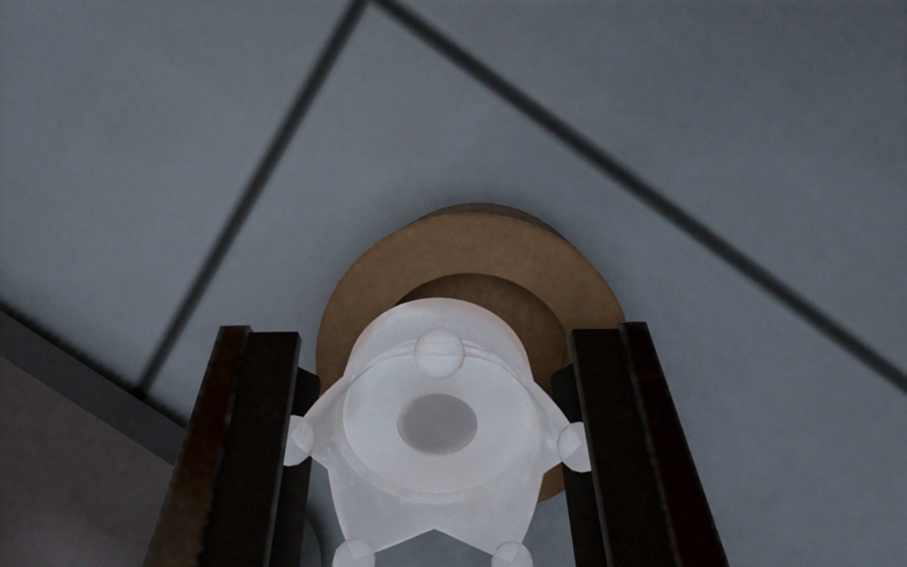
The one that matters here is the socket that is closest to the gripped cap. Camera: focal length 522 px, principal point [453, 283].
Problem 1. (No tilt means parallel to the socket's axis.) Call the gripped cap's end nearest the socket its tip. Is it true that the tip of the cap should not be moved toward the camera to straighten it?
Yes

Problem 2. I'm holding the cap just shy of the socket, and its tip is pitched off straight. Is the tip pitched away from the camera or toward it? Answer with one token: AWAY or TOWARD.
TOWARD

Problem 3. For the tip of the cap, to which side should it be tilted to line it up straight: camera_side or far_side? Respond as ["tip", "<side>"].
["tip", "far_side"]

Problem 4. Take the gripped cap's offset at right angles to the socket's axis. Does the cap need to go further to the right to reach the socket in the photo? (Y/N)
Y

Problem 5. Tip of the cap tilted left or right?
Left
